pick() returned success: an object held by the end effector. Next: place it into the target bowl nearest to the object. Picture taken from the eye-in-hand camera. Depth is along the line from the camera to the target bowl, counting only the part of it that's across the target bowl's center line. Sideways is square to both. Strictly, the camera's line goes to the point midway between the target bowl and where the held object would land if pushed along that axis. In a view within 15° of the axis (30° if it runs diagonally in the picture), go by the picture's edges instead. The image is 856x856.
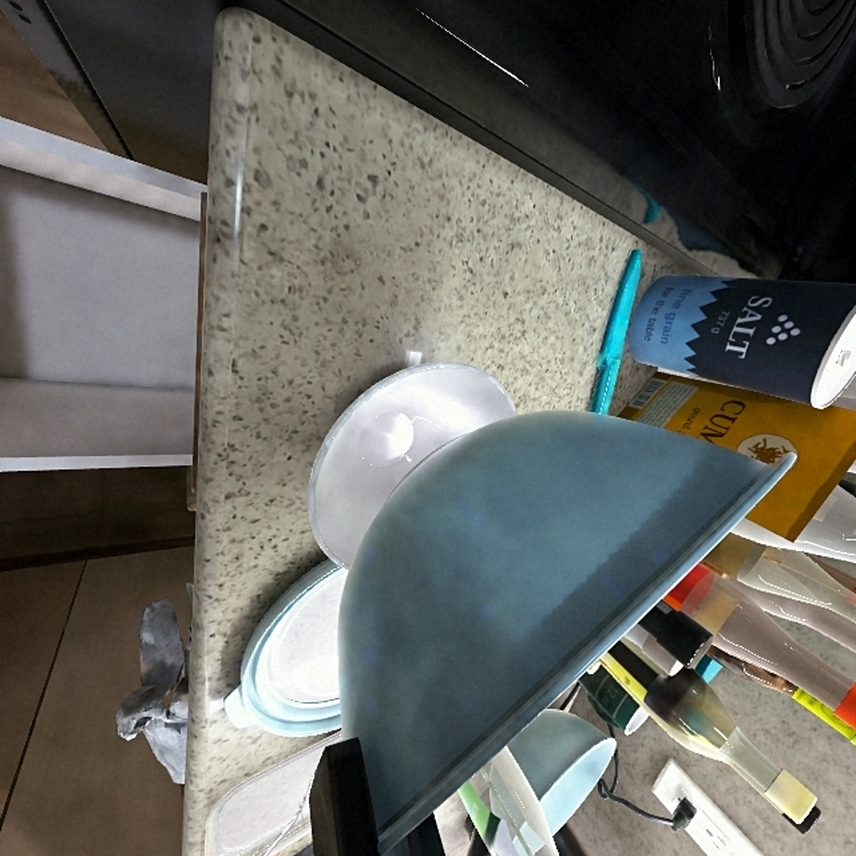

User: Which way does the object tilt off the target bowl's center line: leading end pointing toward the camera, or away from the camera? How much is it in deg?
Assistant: toward, 17°

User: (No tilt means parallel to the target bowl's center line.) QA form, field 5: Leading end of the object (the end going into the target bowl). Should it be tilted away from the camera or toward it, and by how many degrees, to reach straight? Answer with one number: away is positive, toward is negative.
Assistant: 17°

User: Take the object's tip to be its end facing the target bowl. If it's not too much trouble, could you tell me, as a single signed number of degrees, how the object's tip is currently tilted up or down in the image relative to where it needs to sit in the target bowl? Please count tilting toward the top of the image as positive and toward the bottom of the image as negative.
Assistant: +6°

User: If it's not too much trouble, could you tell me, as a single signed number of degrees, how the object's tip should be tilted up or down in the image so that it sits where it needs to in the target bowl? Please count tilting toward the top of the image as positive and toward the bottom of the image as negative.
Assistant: -6°

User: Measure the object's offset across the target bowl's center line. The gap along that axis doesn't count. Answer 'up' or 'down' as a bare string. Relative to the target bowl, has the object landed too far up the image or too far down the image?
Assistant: up

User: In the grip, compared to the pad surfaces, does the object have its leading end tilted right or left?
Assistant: left

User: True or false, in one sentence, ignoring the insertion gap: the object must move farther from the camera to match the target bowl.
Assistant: True, it must move farther from the camera.
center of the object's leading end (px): [447, 494]
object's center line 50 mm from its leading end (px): [519, 579]
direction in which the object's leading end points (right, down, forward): [-0.57, -0.60, 0.57]
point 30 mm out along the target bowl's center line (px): [459, 510]
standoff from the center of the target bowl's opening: 2.18 cm
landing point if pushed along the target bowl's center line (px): [424, 473]
